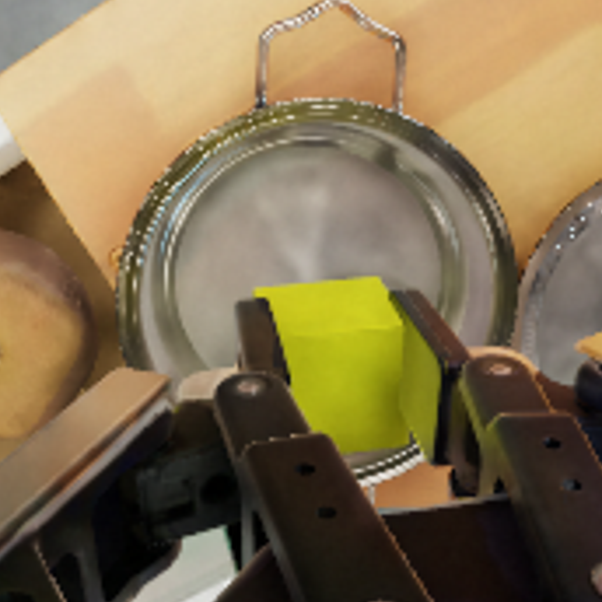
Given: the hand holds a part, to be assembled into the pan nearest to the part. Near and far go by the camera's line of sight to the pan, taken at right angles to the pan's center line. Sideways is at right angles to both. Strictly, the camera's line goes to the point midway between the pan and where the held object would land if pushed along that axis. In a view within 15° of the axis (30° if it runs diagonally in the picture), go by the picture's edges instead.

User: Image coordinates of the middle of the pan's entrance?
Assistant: (323, 307)
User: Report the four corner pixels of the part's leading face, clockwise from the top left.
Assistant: (252, 286), (380, 274), (379, 386), (259, 399)
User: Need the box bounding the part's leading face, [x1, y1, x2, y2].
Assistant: [252, 274, 380, 399]
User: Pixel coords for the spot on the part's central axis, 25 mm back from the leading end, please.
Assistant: (339, 392)
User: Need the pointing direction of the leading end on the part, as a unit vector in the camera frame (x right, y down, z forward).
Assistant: [-0.04, -0.36, 0.93]
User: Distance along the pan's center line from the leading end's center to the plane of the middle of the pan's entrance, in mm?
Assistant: Can't tell exactly from this far: roughly 2 to 22 mm. A closer look would settle it.
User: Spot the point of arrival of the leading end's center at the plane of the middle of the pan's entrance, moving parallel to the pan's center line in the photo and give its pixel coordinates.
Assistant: (313, 327)
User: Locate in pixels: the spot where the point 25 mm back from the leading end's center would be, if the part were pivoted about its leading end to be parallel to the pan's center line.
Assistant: (333, 372)
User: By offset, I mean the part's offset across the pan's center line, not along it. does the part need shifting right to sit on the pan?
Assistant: yes
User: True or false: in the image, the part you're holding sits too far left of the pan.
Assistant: True
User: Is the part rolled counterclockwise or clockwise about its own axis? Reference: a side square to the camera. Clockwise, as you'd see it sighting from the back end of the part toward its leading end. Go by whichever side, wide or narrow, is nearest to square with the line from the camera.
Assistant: clockwise
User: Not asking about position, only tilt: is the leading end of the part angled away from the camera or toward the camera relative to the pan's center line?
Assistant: toward
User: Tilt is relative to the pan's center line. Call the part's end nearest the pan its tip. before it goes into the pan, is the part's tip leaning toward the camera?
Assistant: yes
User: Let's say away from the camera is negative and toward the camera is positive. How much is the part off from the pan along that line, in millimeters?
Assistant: -4 mm
